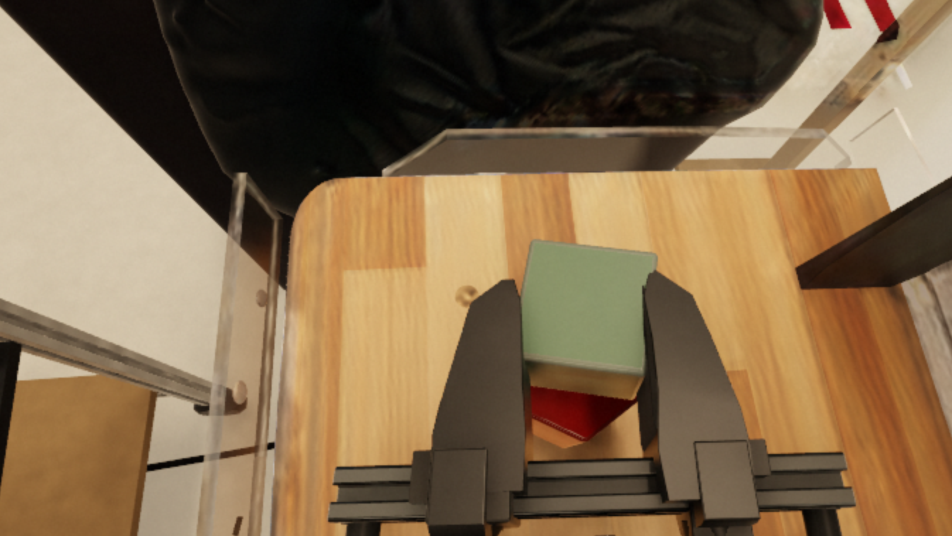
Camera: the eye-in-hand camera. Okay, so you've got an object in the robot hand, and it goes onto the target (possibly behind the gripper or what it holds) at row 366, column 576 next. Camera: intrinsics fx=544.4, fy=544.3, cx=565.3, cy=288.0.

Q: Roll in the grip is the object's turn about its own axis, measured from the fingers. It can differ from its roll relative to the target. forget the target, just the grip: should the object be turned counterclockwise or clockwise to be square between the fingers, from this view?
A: counterclockwise
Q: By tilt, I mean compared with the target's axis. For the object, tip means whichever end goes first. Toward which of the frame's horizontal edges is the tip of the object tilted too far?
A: Toward the bottom edge
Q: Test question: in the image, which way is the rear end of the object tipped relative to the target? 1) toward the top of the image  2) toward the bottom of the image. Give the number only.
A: 1
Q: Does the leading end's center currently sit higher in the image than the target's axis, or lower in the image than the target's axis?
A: higher
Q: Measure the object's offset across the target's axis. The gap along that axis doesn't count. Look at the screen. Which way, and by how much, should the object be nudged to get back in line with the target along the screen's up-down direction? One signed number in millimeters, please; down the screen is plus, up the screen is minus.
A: +3.5 mm
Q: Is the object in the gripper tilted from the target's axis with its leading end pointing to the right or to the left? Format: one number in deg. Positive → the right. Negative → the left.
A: 10
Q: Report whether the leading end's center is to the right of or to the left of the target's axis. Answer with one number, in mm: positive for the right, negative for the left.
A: -0.5
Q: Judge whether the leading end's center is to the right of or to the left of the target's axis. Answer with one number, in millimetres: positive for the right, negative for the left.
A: -0.5
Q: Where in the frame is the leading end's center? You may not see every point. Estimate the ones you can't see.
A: [585, 339]
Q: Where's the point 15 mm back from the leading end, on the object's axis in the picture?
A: [584, 321]
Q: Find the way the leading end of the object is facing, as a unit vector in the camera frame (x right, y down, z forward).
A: [0.04, 0.38, 0.92]
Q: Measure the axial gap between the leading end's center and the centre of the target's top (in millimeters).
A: 18.2 mm
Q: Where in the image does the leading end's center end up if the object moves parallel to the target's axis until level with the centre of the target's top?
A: [574, 355]
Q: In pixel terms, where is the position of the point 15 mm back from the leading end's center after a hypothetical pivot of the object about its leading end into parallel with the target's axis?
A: [595, 323]
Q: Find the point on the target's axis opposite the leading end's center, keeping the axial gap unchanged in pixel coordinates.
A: [586, 352]
